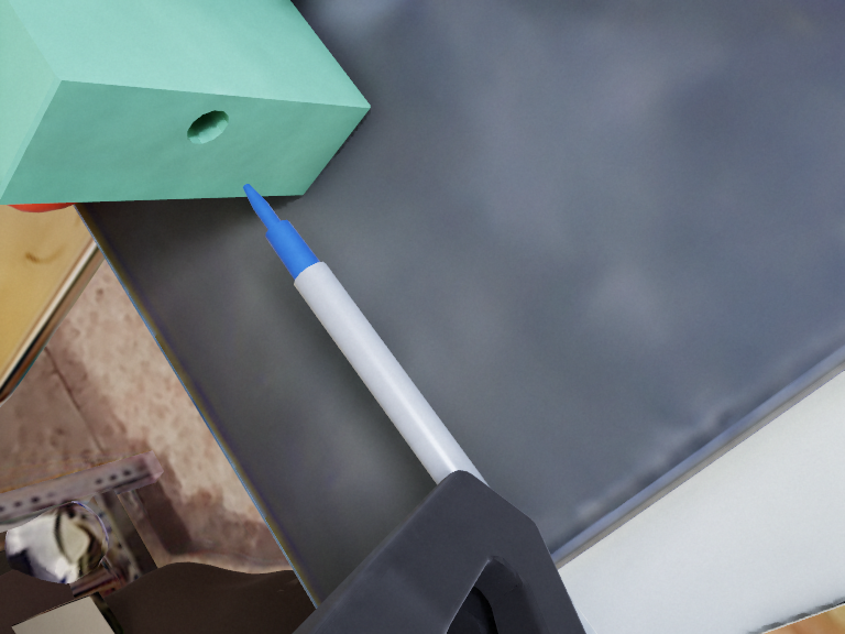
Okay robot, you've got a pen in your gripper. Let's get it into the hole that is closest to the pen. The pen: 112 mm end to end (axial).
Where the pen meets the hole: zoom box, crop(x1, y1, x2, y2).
crop(120, 50, 420, 350)
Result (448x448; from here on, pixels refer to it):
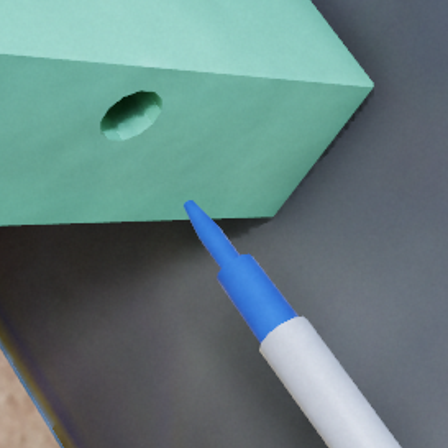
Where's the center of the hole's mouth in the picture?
(131, 116)
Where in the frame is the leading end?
(188, 203)
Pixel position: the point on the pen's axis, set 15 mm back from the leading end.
(267, 312)
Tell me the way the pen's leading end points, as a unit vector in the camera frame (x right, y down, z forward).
[-0.58, -0.77, 0.25]
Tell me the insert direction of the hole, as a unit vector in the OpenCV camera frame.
[-0.56, -0.78, 0.27]
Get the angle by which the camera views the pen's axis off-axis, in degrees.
62
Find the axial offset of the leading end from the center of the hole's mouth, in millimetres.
10.7
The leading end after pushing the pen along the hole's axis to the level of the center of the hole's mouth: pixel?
(136, 128)
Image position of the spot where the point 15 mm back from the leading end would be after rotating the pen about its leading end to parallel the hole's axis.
(263, 313)
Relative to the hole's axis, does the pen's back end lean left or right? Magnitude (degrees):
1° right
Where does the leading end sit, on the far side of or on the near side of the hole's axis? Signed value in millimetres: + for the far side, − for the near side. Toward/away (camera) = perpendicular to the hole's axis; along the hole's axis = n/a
2.5
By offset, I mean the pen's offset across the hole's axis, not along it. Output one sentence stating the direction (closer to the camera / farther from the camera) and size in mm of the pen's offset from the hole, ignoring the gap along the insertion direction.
The pen is 2.5 mm farther from the camera.
